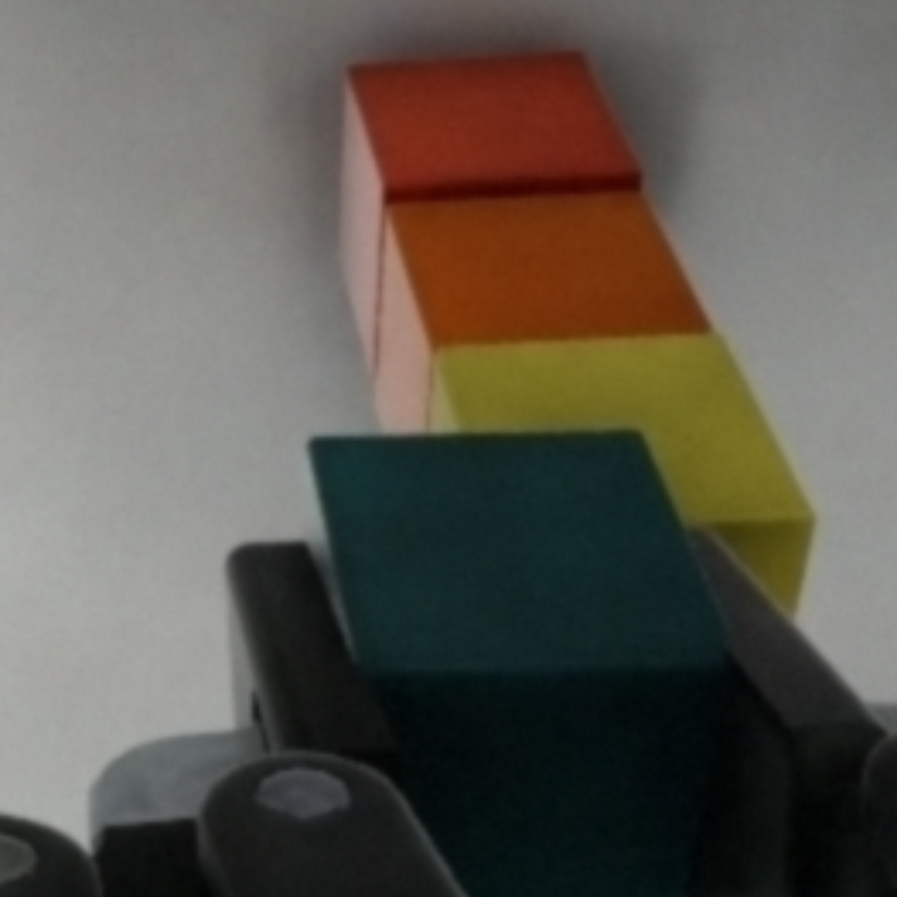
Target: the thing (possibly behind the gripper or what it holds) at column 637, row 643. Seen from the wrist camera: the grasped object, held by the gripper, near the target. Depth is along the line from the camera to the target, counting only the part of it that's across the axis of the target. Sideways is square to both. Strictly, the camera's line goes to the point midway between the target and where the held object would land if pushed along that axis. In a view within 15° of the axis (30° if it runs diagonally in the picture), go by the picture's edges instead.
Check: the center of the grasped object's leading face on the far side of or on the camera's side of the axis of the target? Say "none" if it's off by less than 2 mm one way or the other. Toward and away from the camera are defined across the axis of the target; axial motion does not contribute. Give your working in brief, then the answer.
Leading end at [456, 557], target at [637, 643]
Gap along the axis ≈ 2.2 mm
Pushed straight on, it lands at [450, 538]
Its miss has a component of 152.1 px towards the camera
Scale that way ≈ 9.05 px/mm
Offset = 152.1 / 9.05 = 16.8 mm
Answer: Camera's side
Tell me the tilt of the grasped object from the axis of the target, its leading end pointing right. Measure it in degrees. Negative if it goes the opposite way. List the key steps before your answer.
Leading end at [456, 557]
20 mm back along its center line: [512, 744]
If it were straight, that would be at [510, 746]
The difference has a component of 2.1 px right
At about 14.41 px/mm, that's 2.1 / 14.41 = 0.1 mm
Its back end leans asin(0.1 / 20) = 0° that way
Answer: 0
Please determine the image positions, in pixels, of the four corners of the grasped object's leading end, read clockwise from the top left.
[304, 431], [643, 424], [595, 674], [284, 680]
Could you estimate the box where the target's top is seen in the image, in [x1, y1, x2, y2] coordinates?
[467, 515, 823, 761]
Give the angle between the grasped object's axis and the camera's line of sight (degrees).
43
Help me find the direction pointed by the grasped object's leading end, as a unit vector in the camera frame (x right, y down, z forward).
[-0.01, -0.56, 0.83]
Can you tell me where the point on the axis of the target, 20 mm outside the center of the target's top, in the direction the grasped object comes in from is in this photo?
[707, 831]
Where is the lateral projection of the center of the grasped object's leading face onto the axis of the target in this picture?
[644, 663]
